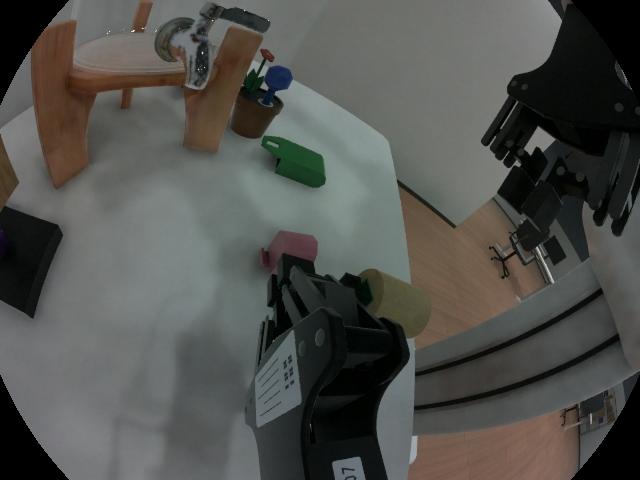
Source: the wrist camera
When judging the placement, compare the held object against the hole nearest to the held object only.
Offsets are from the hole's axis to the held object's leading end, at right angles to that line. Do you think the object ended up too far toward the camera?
No
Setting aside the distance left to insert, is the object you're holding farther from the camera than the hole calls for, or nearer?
Farther
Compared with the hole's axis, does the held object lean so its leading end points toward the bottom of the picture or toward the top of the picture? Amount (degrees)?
2° up
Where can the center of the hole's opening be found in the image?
[362, 296]
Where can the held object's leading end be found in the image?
[357, 289]
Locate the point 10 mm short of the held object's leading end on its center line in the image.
[343, 285]
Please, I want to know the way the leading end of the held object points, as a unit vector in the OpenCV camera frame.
[0.89, 0.35, 0.29]
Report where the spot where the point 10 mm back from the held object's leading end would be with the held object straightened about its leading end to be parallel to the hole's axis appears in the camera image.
[344, 284]
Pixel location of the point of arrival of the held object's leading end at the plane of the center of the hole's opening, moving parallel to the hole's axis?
[360, 290]
